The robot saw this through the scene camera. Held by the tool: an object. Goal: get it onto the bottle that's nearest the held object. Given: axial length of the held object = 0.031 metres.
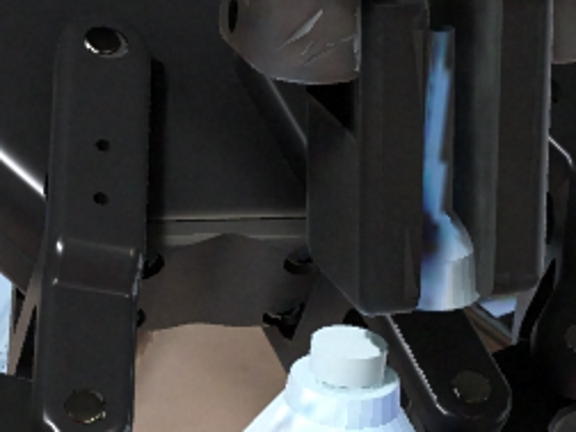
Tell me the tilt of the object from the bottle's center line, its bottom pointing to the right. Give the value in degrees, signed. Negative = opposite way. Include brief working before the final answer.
Bottom at (426, 288)
30 mm back along its center line: (444, 41)
If it were straight, that would be at (460, 45)
The difference has a component of 16.5 px to the left
At about 8.92 px/mm, that's 16.5 / 8.92 = 1.8 mm
Its upper end leans asin(1.8 / 30) = 3° that way, so its bottom points to the right
Answer: 3
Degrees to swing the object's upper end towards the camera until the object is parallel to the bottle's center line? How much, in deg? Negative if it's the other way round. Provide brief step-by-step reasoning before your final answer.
If it were straight, the object would be seen about 66° from end-on
It's seen about 68° from end-on
Its upper end leans 68 - 66 = 2° further from the camera, so its bottom points nearer to the camera
Answer: 2
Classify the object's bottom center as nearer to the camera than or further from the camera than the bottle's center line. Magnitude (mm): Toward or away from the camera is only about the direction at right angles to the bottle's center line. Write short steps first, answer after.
Bottom at (426, 288), bottle at (349, 342)
Gap along the axis ≈ 9.6 mm
Pushed straight on, it lands at (416, 362)
Its miss has a component of 11.3 px nearer to the camera
Scale that way ≈ 3.58 px/mm
Offset = 11.3 / 3.58 = 3.2 mm
Answer: 3.2 mm nearer
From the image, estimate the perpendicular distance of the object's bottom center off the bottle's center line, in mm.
8.6
